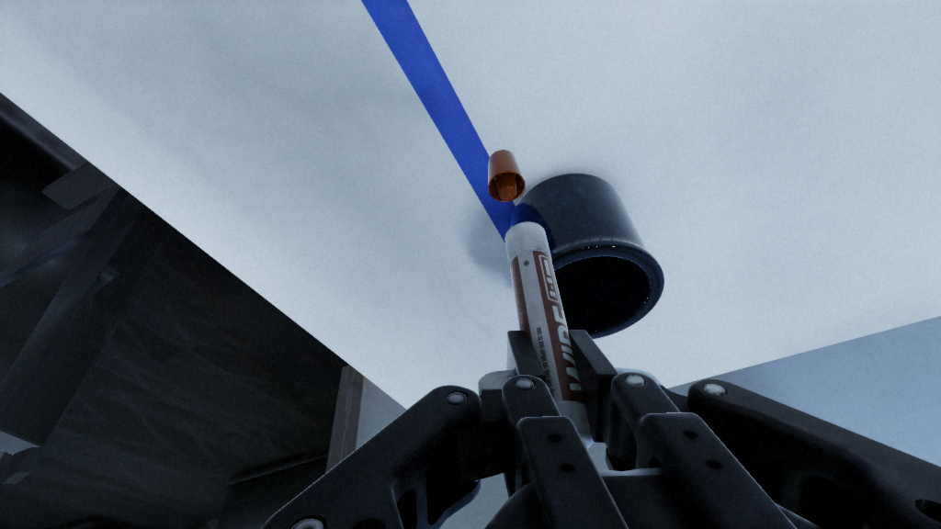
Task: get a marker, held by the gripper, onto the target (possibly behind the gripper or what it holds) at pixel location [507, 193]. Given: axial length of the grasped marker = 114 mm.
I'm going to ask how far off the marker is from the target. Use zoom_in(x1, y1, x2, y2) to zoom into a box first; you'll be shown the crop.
zoom_in(430, 150, 590, 310)
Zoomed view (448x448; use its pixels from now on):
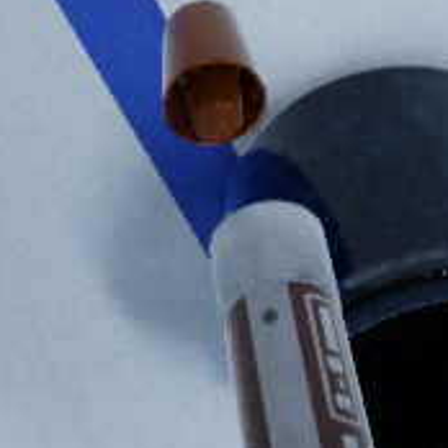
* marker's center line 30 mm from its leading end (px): [295, 389]
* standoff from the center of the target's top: 33 mm
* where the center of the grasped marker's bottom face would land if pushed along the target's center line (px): [240, 115]
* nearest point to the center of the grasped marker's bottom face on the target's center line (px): [240, 249]
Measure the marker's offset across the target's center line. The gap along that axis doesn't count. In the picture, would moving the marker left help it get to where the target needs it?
Yes
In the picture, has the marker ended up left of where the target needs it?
No
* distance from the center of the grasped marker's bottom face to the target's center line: 4 mm
